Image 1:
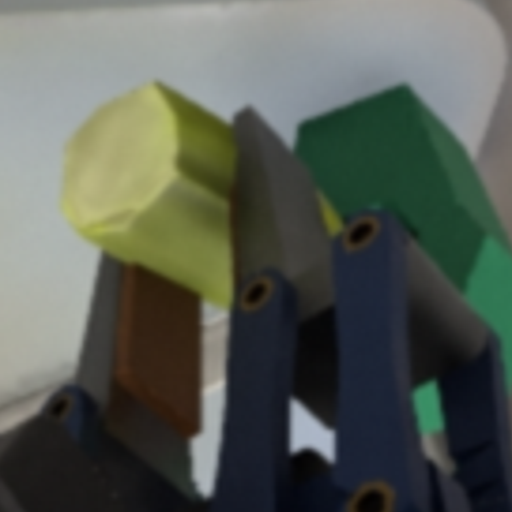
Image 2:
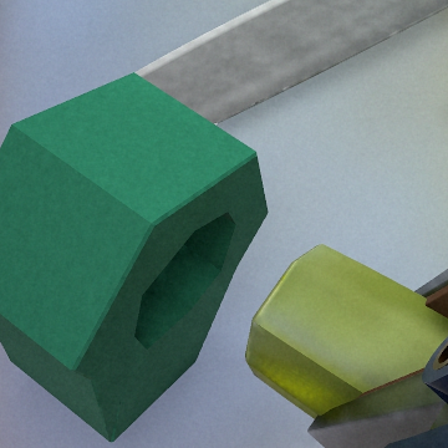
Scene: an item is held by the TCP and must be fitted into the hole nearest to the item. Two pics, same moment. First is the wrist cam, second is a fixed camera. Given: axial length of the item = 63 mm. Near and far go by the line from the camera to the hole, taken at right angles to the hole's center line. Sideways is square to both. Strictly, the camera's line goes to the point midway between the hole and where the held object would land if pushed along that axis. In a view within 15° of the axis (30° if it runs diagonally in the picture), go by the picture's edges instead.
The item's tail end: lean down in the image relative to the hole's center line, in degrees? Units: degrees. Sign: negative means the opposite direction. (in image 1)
3

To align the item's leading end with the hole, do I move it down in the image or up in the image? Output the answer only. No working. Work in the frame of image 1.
Up

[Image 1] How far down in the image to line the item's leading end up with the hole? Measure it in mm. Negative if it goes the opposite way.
-8

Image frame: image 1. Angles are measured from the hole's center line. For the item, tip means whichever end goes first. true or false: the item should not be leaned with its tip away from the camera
true
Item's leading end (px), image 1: (292, 261)
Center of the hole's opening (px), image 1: (359, 271)
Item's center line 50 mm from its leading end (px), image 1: (160, 179)
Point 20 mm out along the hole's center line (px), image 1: (315, 236)
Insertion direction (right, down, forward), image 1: [0.59, 0.49, 0.64]
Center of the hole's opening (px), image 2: (187, 278)
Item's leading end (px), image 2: (284, 304)
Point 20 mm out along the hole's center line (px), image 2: (259, 330)
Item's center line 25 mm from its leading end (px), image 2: (383, 367)
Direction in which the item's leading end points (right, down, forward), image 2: [-0.83, -0.47, 0.31]
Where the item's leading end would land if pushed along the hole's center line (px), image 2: (207, 250)
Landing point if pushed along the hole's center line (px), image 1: (341, 297)

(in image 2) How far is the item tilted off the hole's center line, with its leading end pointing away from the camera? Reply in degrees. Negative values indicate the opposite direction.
6

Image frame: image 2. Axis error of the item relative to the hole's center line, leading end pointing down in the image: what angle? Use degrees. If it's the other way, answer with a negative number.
2

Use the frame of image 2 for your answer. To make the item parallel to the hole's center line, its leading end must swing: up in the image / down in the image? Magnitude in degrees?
Up, 2°
